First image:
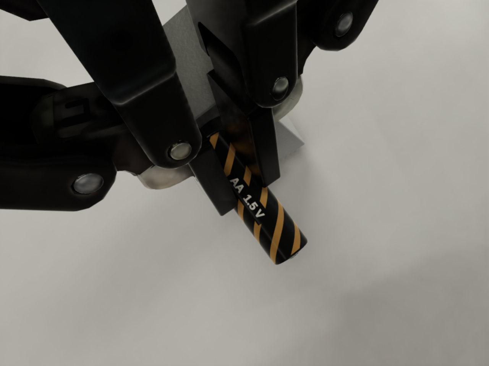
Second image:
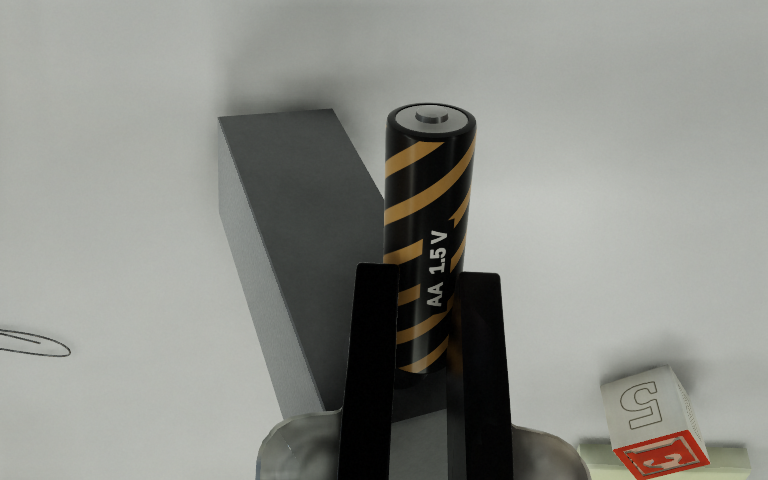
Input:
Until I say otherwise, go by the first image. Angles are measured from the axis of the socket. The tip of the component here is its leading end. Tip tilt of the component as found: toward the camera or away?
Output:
As found, the tip is tilted 11° toward the camera.
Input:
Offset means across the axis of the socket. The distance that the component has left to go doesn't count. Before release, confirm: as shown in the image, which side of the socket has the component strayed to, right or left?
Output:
Left
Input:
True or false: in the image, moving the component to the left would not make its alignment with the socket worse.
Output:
False
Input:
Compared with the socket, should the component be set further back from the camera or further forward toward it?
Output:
Further back
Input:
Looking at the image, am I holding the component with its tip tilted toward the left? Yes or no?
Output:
Yes
